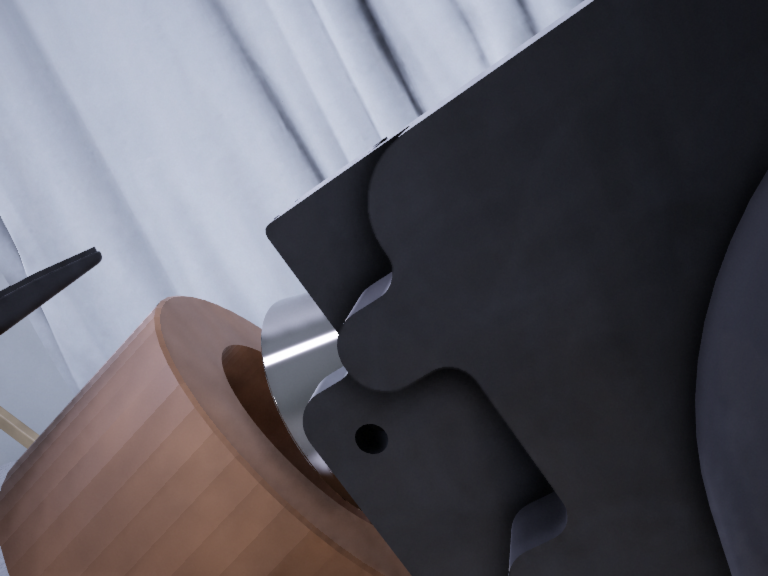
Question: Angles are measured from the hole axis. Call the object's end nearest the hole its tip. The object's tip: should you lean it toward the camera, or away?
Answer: toward
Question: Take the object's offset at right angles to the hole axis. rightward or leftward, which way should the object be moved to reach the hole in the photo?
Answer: rightward
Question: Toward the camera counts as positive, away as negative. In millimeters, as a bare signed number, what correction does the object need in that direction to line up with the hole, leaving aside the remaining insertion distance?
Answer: -6
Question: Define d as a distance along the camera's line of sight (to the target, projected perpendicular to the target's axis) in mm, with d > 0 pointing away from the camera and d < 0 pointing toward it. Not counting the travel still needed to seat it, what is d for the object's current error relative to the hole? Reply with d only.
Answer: -6
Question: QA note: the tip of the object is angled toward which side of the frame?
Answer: Left
